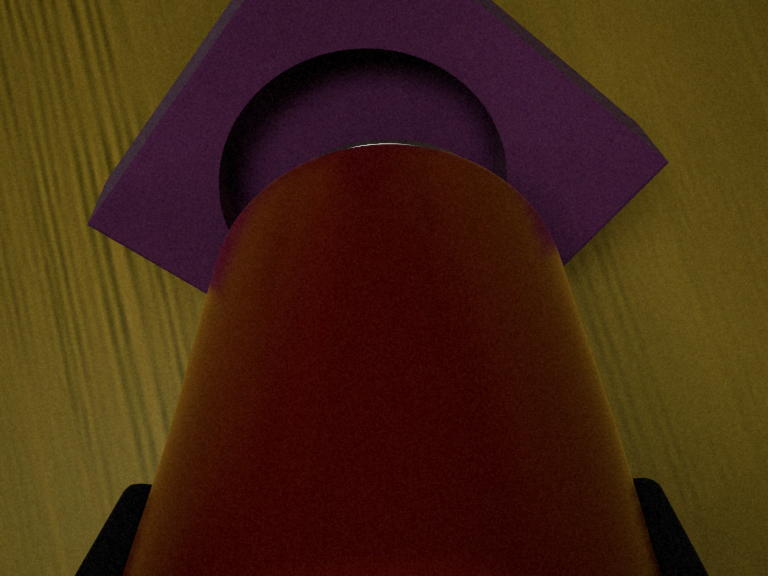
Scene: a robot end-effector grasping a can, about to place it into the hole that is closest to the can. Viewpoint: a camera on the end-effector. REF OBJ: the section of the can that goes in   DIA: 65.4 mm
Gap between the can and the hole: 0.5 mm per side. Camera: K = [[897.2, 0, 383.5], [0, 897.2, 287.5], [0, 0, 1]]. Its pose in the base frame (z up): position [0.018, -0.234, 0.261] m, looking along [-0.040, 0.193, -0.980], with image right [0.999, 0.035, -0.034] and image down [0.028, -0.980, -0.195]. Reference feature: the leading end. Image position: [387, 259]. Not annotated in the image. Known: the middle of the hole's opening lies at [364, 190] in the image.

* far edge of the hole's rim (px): [379, 308]
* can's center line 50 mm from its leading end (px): [388, 425]
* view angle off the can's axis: 31°
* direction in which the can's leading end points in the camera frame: [0.00, -0.54, 0.84]
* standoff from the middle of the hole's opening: 30.8 mm
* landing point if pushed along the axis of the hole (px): [377, 191]
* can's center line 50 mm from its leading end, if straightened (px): [410, 422]
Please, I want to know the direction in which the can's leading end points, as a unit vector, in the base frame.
[-0.05, 0.70, -0.72]
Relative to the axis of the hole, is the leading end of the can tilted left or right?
right
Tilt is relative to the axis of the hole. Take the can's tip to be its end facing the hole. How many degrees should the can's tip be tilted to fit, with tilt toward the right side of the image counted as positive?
-4°
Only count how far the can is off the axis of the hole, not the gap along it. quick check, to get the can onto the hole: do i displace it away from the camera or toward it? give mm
toward the camera, 0.7 mm
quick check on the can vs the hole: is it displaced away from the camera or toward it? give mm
away from the camera, 0.7 mm
